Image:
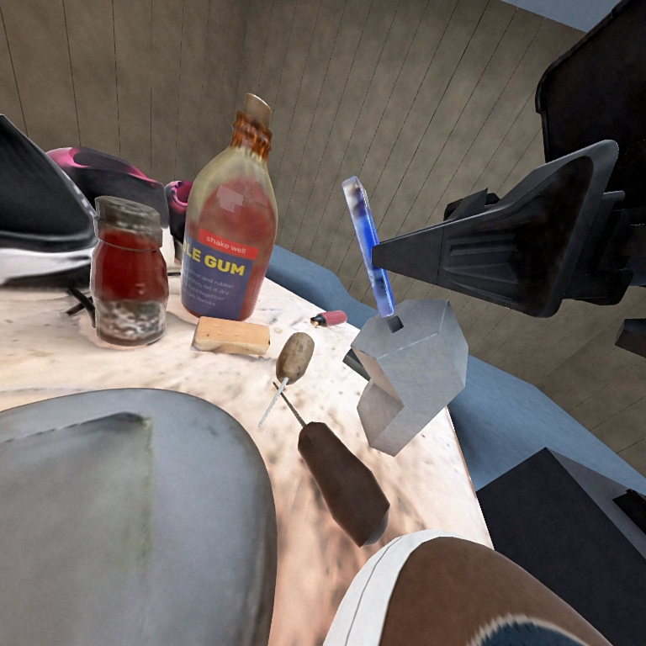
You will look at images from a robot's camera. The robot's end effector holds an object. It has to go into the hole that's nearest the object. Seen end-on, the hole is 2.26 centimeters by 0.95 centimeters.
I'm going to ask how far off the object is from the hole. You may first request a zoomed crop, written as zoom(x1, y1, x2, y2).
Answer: zoom(290, 190, 460, 360)
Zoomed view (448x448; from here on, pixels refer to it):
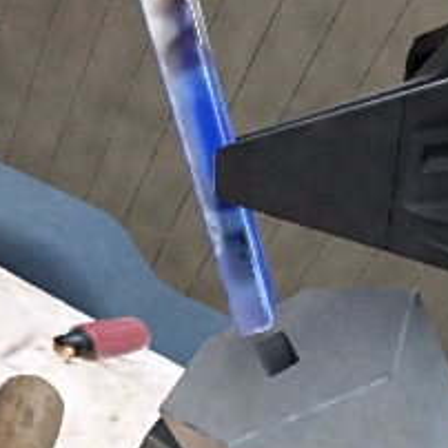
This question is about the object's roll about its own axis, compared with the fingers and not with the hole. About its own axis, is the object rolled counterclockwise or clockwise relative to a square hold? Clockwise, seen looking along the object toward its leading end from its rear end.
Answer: clockwise
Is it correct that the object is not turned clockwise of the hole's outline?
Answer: No
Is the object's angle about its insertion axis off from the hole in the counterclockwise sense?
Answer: No.
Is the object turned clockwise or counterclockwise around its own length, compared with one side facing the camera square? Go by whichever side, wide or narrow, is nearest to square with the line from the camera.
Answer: clockwise
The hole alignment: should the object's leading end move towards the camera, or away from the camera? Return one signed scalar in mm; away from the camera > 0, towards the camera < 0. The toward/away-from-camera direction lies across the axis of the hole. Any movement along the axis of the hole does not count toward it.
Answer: -5
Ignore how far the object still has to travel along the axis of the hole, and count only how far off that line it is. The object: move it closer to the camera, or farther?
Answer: Closer
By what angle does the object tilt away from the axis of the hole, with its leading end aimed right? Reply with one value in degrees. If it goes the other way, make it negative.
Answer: -11.6
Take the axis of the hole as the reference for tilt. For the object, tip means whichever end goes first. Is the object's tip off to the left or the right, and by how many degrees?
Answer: The left, 11.6°
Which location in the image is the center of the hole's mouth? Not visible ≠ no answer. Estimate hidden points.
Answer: (274, 353)
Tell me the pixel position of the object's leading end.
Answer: (258, 320)
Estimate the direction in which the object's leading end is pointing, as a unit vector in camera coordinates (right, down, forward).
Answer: [0.36, 0.88, 0.32]
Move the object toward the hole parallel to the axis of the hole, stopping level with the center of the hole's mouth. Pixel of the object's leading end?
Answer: (272, 345)
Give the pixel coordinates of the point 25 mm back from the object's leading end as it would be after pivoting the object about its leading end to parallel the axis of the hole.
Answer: (215, 240)
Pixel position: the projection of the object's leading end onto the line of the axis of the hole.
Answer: (260, 326)
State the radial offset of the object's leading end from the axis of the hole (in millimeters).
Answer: 5
